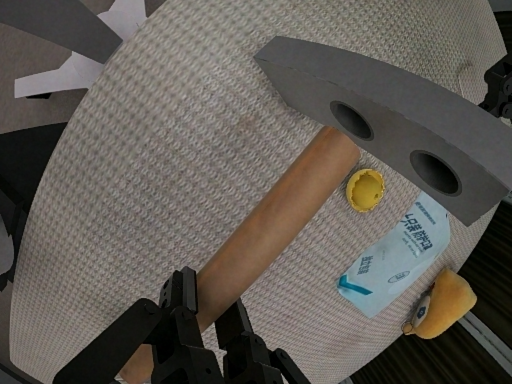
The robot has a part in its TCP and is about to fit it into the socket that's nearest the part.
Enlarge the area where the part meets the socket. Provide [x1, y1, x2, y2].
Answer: [210, 30, 430, 250]
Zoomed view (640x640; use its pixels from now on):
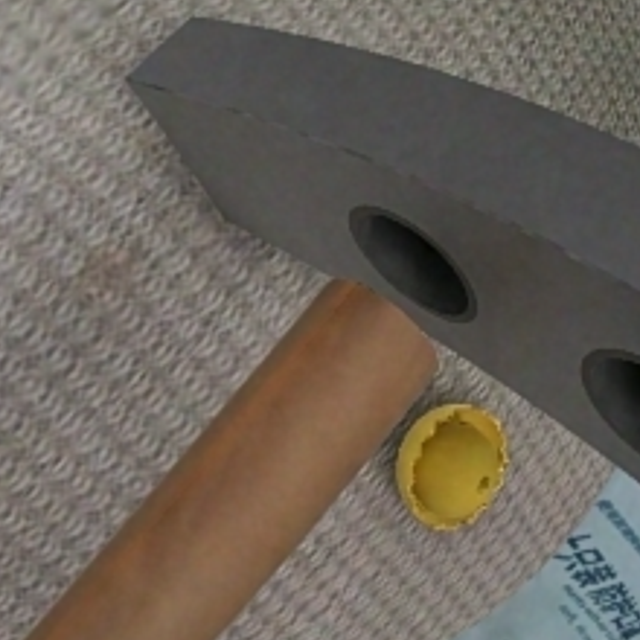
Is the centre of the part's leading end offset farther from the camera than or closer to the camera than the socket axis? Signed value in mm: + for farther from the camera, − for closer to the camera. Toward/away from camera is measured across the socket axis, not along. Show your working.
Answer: Leading end at (382, 327), socket at (411, 265)
Gap along the axis ≈ 14.9 mm
Pushed straight in, it lands at (426, 274)
Its miss has a component of 3.3 px closer to the camera
Scale that way ≈ 1.87 px/mm
Offset = 3.3 / 1.87 = 1.8 mm
So: -1.8
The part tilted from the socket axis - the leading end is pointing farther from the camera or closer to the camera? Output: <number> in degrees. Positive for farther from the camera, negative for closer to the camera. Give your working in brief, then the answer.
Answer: If it were straight, the part would be seen about 73° from end-on
It's seen about 71° from end-on
Its tail end leans 73 - 71 = 2° closer to the camera, so its leading end points farther from the camera
So: 2
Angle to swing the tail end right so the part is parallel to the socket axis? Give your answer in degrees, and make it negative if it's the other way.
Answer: -2
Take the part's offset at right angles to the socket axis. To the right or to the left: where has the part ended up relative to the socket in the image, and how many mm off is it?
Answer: To the right, 3.5 mm
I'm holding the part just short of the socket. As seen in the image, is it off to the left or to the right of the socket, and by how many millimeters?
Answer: To the right, 3.5 mm
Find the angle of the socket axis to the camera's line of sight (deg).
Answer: 67°
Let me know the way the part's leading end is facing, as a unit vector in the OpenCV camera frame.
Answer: [0.64, -0.76, -0.06]
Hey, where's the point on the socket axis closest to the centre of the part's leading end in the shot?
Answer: (367, 317)
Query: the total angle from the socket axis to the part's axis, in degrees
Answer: 3°
